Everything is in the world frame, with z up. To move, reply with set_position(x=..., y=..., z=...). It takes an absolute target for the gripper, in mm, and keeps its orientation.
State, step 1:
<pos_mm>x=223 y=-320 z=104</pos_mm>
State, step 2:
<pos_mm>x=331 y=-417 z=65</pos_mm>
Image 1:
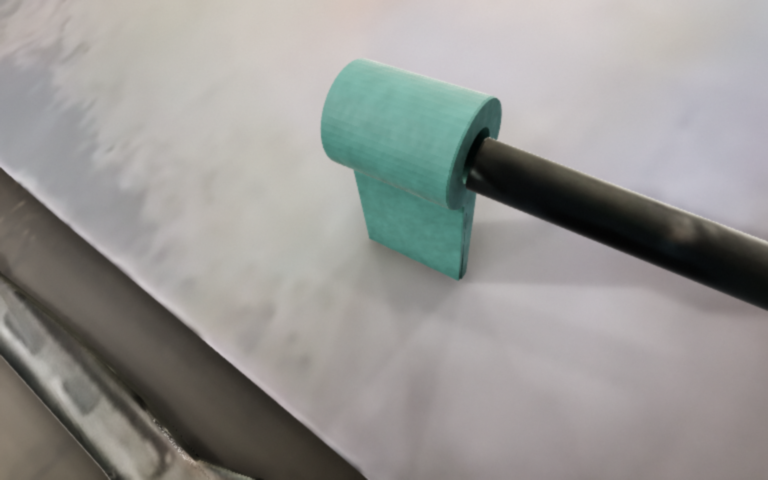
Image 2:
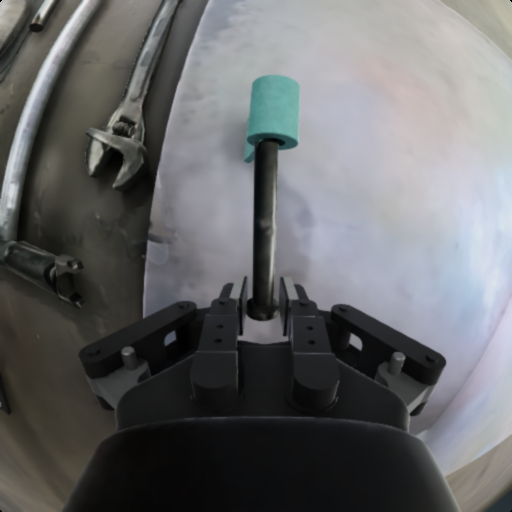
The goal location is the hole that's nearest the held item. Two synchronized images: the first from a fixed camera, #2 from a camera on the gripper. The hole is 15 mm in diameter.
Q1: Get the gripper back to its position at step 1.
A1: set_position(x=223, y=-320, z=104)

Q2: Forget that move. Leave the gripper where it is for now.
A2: set_position(x=331, y=-417, z=65)
